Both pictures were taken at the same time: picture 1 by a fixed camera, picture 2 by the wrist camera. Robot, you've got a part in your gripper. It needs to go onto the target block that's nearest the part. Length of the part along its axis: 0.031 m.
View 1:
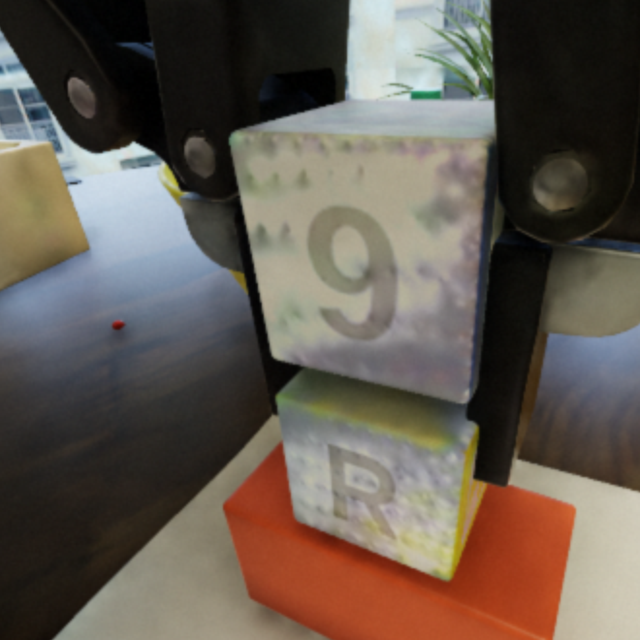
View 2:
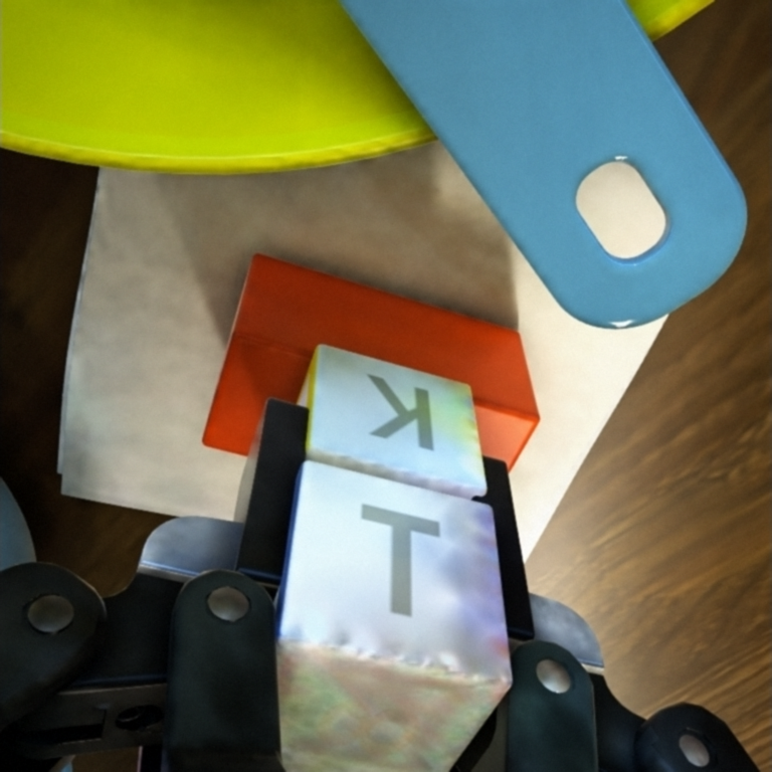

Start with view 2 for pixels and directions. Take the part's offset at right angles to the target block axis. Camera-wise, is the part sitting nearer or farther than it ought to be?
nearer
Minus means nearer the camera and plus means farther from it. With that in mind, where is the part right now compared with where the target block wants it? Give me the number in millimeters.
-2.3 mm
